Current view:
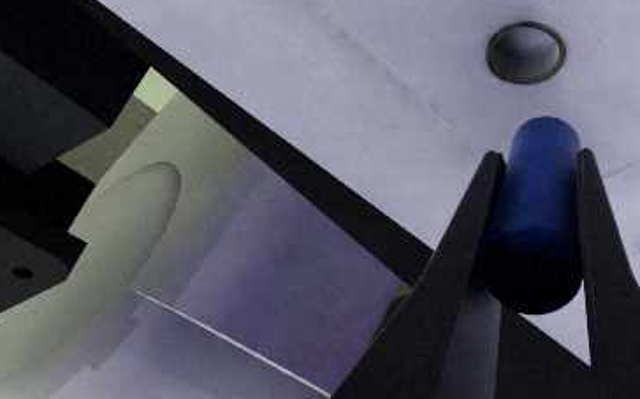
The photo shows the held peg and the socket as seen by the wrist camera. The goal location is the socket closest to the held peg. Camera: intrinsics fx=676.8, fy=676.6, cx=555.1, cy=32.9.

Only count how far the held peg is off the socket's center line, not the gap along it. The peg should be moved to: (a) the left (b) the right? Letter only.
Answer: a
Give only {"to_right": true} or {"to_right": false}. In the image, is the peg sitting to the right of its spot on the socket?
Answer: {"to_right": true}
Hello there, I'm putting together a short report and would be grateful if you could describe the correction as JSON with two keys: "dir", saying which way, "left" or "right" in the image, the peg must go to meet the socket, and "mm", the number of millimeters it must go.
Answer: {"dir": "left", "mm": 4}
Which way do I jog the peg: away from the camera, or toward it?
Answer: toward
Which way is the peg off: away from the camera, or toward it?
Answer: away
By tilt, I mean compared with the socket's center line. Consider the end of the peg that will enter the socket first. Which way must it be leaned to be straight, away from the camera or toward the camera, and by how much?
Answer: Toward the camera, 24°
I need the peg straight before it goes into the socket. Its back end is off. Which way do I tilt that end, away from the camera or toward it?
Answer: Away from the camera.
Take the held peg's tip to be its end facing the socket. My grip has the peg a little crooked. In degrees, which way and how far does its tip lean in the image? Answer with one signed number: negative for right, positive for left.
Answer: -4°
